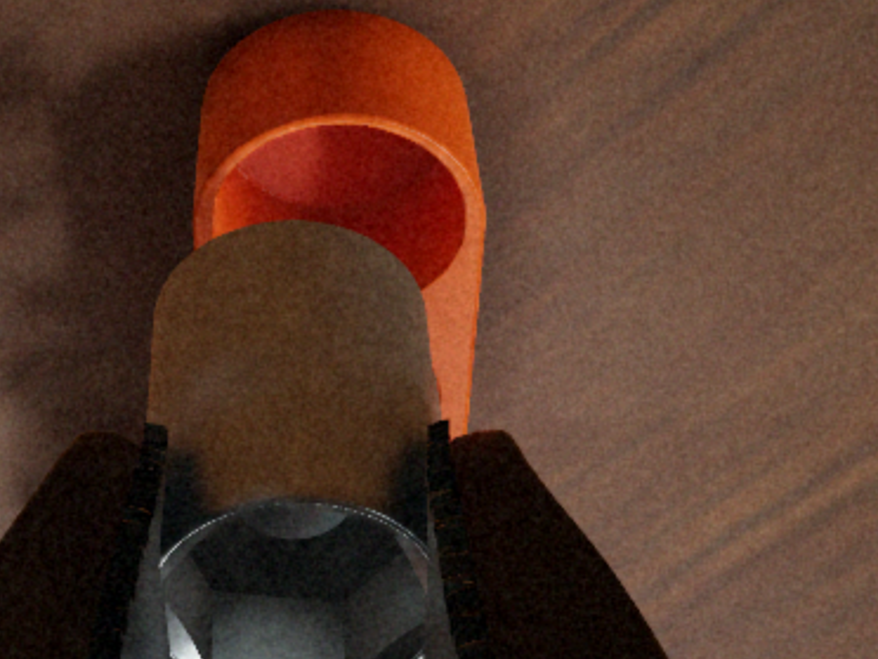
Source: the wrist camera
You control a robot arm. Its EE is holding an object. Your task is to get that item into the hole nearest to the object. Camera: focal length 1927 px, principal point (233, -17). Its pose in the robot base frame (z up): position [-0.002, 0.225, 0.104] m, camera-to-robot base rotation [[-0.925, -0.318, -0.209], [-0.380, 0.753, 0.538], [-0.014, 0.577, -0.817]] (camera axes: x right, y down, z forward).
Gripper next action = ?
Swing the object's tail end 3° farther from the camera, pivoting on its leading end. Shift the object 3 mm right and 3 mm farther from the camera. Then slide it straight in.

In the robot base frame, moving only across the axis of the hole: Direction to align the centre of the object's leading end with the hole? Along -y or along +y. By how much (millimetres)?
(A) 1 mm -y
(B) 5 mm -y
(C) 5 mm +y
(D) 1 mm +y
D

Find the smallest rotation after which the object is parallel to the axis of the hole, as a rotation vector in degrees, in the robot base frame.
[-3, 0, 0]

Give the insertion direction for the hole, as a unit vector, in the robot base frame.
[0.00, 0.00, -1.00]

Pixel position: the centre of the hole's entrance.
(338, 223)

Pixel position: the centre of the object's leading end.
(289, 320)

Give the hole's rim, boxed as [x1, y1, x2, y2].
[213, 127, 463, 312]

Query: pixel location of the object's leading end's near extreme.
(285, 213)

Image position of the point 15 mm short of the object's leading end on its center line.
(296, 519)

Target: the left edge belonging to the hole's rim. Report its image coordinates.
(212, 226)

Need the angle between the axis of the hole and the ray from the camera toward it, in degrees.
42

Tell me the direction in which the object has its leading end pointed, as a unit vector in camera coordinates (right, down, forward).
[0.00, -0.54, 0.84]

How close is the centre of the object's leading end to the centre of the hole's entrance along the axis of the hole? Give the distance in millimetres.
11 mm

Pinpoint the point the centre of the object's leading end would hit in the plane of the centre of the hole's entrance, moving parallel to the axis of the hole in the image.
(288, 188)
